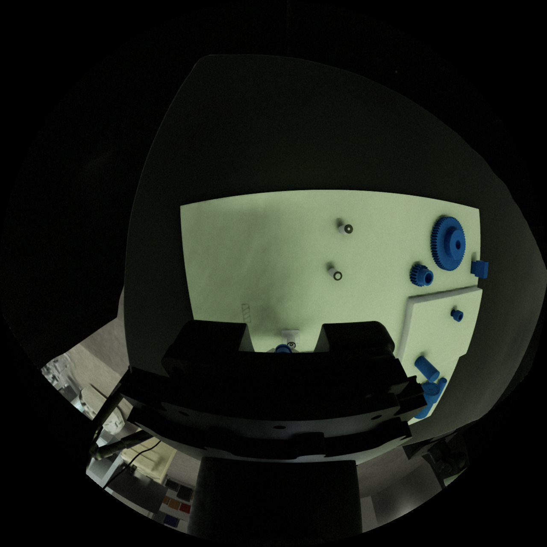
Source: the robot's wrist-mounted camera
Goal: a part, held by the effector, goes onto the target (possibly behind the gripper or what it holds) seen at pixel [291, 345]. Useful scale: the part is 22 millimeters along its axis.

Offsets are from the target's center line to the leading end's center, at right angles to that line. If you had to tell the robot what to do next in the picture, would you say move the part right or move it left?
I'd say move it right.
